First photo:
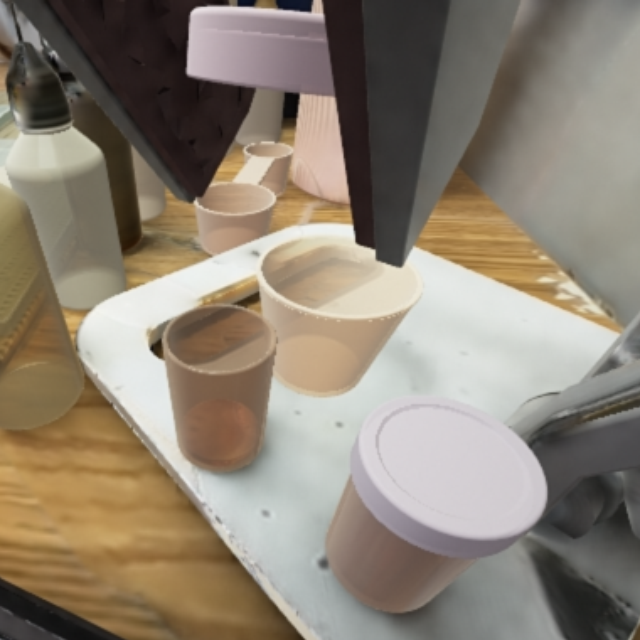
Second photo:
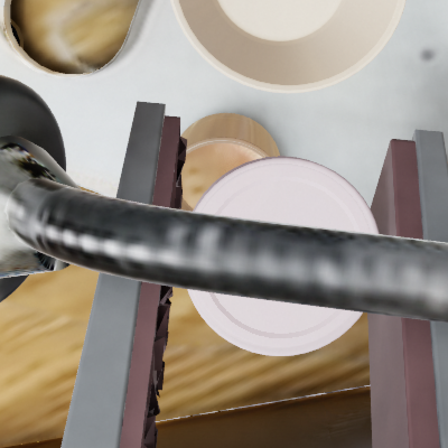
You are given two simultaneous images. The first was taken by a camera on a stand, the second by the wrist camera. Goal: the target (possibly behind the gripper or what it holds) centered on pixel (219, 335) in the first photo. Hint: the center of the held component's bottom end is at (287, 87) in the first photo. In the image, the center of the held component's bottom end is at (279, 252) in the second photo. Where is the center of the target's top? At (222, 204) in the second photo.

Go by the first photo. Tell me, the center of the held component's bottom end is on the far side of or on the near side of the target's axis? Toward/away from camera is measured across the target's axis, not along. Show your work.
The first photo: leading end at (287, 87), target at (219, 335)
The second photo: leading end at (279, 252), target at (222, 204)
Let g be the gap along the axis, d the offset away from the first photo's camera, and s the offset to the right in the first photo
s ≈ 8.0 mm
In the first photo it looks 28.5 mm out along the axis: 0.79 g + 0.62 d - 0.04 s = 28.5
In the second photo it looks 5.4 mm out along the axis: 0.23 g - 0.84 d - 0.49 s = 5.4
Solving: g = 37.2 mm, d = -0.9 mm
Answer: Near side
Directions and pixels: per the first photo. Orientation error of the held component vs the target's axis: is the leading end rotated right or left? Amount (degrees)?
Left, 5°
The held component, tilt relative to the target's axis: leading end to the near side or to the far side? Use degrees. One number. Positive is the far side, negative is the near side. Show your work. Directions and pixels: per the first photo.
If it were straight, the held component would be seen about 80° from end-on
It's seen about 88° from end-on
Its tail end leans 88 - 80 = 8° to the far side, so its leading end points to the near side
Answer: -8
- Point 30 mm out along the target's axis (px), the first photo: (219, 155)
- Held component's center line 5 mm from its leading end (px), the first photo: (297, 29)
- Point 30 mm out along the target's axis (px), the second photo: (218, 257)
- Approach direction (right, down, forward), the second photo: [-0.03, -0.16, 0.99]
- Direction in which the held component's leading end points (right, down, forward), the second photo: [-0.05, 0.00, 1.00]
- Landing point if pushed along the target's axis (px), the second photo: (269, 186)
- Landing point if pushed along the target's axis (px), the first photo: (262, 340)
